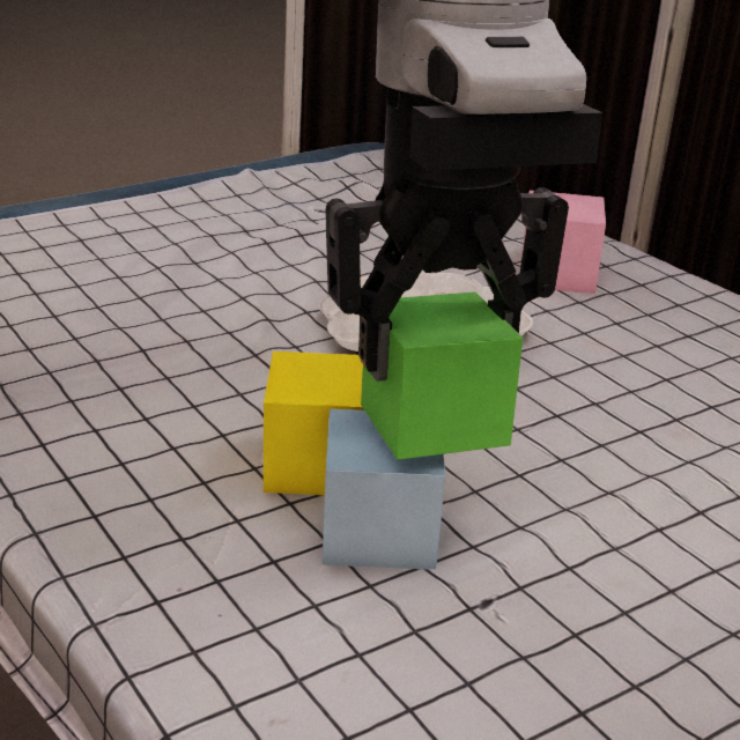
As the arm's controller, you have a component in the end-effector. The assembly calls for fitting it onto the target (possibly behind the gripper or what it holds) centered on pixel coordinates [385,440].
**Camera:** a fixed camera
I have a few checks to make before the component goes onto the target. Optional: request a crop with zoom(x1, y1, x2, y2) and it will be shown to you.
zoom(220, 240, 630, 650)
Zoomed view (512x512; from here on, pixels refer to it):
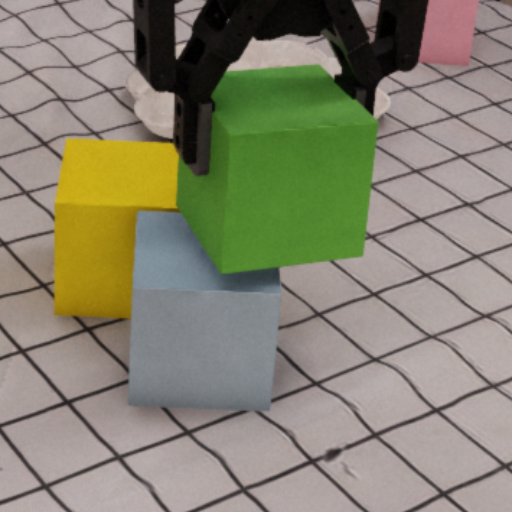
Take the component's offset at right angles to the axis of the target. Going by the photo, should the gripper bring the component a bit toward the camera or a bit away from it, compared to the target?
A bit toward the camera, 7.3 mm.
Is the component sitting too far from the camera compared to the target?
Yes
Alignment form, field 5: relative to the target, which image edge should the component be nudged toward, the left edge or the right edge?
Left edge
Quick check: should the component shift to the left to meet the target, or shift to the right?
It should shift to the left.
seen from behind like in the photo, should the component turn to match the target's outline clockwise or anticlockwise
clockwise
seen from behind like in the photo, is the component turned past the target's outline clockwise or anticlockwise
anticlockwise
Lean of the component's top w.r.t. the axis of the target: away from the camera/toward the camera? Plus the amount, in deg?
away, 3.1°
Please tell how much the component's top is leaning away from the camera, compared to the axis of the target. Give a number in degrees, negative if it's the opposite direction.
3.1
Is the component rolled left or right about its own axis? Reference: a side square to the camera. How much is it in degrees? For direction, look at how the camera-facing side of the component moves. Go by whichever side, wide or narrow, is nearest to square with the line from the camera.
right, 23.0°
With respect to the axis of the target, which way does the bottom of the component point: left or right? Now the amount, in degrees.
right, 0.2°
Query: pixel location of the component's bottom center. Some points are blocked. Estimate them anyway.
[266, 231]
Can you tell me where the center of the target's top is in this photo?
[206, 249]
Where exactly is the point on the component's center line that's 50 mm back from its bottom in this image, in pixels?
[274, 137]
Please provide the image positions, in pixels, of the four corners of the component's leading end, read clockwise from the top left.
[174, 206], [307, 191], [363, 257], [221, 275]
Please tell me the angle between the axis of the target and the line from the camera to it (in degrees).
57.9°
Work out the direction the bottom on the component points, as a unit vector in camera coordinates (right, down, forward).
[-0.05, 0.90, 0.43]
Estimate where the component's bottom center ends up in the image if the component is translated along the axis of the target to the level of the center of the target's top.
[265, 246]
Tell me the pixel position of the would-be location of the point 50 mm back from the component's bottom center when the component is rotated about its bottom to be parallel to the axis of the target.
[274, 140]
